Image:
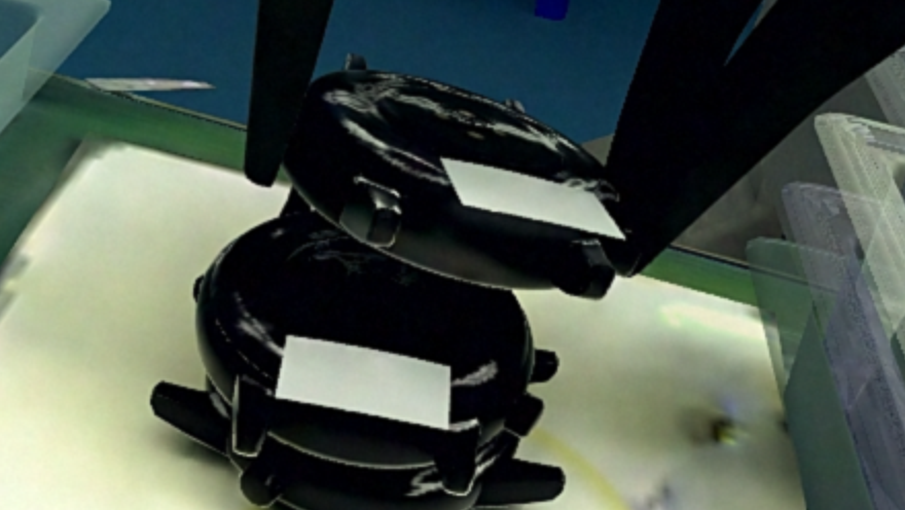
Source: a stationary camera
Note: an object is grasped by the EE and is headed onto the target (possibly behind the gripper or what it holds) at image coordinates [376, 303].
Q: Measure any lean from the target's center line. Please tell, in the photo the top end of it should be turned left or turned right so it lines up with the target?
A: left

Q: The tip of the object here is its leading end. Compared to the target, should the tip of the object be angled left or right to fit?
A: Right.

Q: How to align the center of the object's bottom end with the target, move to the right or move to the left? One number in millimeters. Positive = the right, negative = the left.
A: -4.7

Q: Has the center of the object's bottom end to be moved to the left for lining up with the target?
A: yes

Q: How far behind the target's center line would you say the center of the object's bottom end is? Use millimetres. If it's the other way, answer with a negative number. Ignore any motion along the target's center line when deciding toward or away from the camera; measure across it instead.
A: 11.5

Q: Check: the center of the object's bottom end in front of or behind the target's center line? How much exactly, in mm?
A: 11.5 mm behind

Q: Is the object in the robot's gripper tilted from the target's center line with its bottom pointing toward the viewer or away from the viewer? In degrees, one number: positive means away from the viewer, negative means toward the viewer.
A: -10
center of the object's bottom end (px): (439, 208)
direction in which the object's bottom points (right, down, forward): [-0.30, 0.83, 0.47]
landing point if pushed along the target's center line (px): (423, 263)
